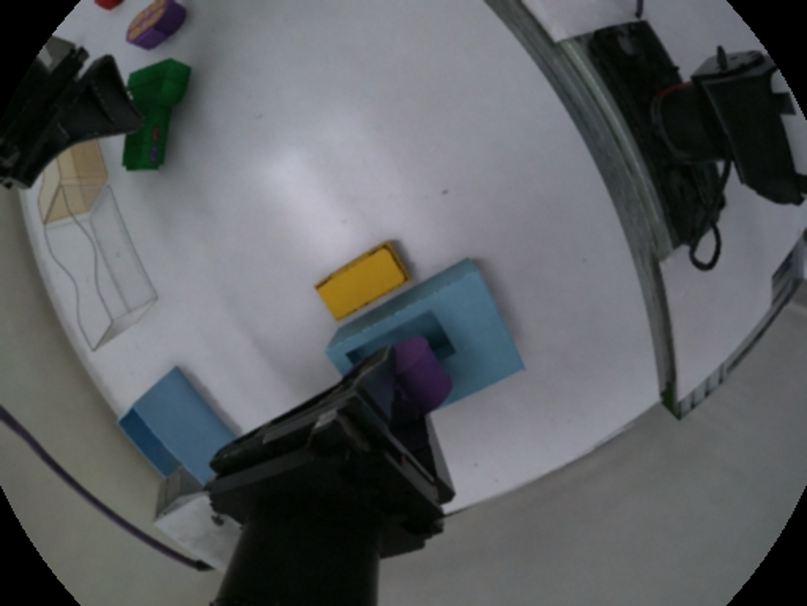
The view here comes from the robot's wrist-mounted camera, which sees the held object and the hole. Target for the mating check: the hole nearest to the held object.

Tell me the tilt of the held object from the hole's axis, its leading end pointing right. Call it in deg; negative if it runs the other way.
5
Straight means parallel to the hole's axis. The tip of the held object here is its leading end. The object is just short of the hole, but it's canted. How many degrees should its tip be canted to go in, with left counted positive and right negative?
+5°
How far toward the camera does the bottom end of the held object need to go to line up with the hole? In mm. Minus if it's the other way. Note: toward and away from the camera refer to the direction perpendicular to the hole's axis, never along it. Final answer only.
6.2
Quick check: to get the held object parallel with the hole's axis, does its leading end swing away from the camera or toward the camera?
Away
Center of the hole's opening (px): (400, 353)
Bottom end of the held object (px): (399, 365)
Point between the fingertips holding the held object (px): (388, 379)
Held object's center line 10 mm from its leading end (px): (397, 374)
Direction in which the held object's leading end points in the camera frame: [0.15, -0.40, 0.90]
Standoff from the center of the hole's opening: 5.1 mm
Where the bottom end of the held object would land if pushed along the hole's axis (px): (400, 361)
